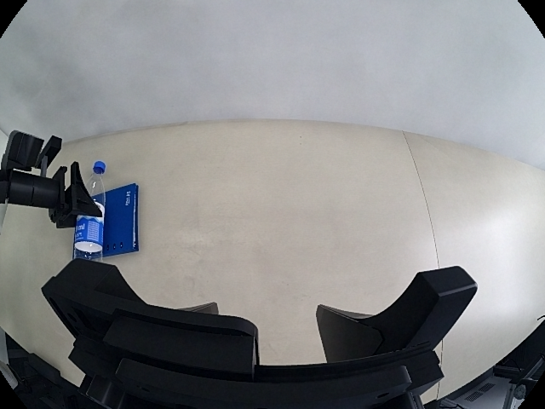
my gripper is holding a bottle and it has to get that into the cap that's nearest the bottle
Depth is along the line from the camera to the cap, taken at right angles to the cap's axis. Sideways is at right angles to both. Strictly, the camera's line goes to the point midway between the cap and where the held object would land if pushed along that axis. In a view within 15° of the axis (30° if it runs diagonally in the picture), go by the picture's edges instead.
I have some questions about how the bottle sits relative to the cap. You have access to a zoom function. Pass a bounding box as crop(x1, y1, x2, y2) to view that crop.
crop(40, 130, 140, 230)
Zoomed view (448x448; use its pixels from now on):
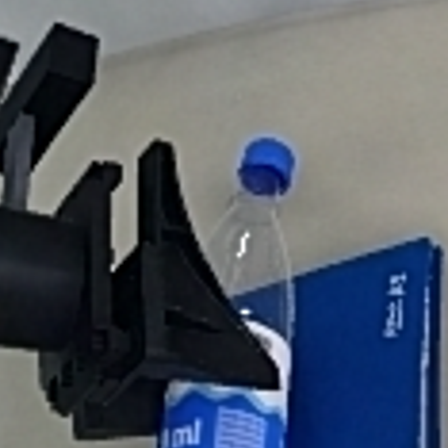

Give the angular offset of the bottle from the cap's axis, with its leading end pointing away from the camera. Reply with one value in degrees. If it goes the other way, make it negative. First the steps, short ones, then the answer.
If it were straight, the bottle would be seen about 56° from end-on
It's seen about 53° from end-on
Its tail end leans 56 - 53 = 3° nearer to the camera, so its leading end points further from the camera
Final answer: 3

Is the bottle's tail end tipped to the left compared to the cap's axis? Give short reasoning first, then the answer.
Leading end at [259, 182]
50 mm back along its center line: [244, 261]
If it were straight, that would be at [240, 263]
The difference has a component of 3.6 px to the right
At about 1.8 px/mm, that's 3.6 / 1.8 = 2.0 mm
Its tail end leans asin(2.0 / 50) = 2° that way, so its leading end points to the left
Final answer: No

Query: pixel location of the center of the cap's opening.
[263, 179]

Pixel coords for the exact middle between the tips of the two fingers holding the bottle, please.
[247, 400]

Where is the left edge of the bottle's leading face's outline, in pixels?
[238, 177]

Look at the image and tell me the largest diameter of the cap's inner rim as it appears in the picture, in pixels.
44

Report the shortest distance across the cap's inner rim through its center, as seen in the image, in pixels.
27

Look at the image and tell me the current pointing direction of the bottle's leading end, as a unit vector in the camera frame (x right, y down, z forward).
[-0.26, -0.87, 0.42]

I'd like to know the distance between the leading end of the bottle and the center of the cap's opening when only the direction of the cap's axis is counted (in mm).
3.2

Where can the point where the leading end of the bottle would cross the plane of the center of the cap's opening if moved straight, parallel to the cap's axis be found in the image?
[260, 177]
